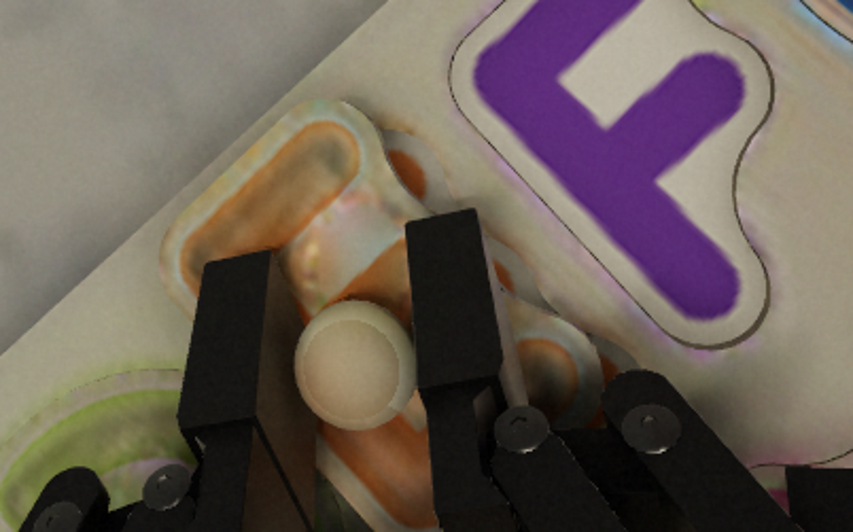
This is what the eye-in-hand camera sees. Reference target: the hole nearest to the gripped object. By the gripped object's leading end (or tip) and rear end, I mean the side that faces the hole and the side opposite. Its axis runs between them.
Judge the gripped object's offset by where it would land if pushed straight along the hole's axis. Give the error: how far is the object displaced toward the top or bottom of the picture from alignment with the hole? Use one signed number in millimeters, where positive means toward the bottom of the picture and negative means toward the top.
-4.0 mm

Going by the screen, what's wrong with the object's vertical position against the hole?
It's high

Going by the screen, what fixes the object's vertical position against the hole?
Bring it lower

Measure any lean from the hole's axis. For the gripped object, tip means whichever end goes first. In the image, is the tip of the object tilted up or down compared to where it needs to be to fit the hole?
down

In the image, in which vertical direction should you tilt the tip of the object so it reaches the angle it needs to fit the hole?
Up

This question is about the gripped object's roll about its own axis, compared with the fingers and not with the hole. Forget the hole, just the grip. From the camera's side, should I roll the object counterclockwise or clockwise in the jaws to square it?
clockwise

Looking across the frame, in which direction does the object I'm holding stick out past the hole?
To the left.

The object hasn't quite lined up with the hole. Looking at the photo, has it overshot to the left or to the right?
It has overshot to the left.
